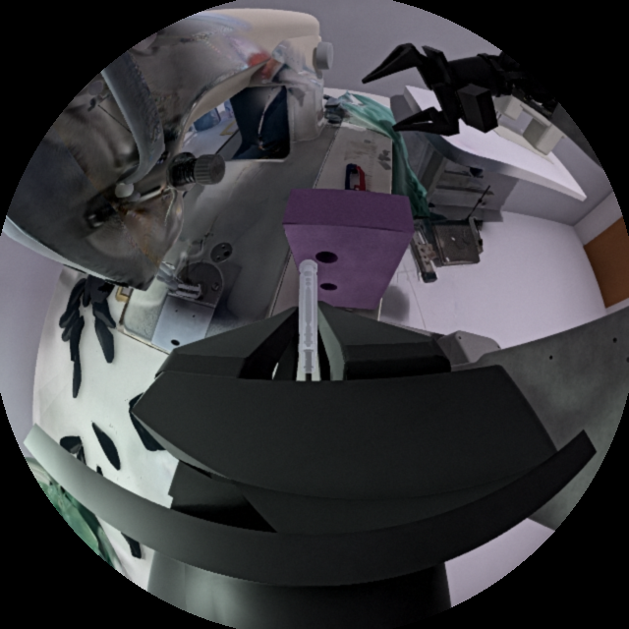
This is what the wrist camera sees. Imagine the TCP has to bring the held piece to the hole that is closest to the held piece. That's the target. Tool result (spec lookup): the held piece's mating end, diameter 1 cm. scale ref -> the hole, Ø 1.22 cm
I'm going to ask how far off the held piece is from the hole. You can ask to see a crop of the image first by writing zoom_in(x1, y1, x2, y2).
zoom_in(250, 230, 360, 340)
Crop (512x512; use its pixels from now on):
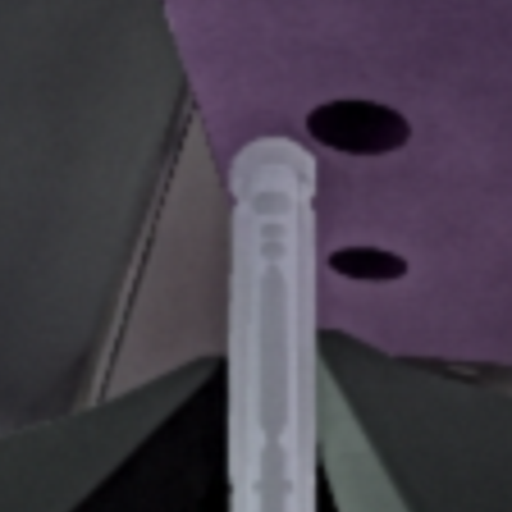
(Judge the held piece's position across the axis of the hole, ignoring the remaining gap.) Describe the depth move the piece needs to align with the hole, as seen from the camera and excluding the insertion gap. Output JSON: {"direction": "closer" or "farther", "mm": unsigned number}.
{"direction": "closer", "mm": 5}
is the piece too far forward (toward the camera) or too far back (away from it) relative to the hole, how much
too far back, 5 mm
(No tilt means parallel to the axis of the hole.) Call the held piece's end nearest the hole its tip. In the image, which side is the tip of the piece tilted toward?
Left
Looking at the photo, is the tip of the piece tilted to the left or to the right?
To the left.
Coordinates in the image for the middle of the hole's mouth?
[358, 128]
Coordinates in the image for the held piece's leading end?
[273, 152]
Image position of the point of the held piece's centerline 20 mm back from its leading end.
[273, 306]
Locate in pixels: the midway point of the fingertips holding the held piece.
[272, 396]
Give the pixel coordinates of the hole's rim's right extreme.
[410, 135]
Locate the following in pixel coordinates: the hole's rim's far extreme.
[353, 154]
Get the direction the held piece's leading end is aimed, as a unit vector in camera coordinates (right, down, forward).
[-0.01, -0.95, 0.30]
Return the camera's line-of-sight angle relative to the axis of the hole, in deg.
59
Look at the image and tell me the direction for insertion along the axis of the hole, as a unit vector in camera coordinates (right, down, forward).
[0.11, -0.95, 0.28]
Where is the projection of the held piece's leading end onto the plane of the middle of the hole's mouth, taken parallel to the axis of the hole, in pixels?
[275, 141]
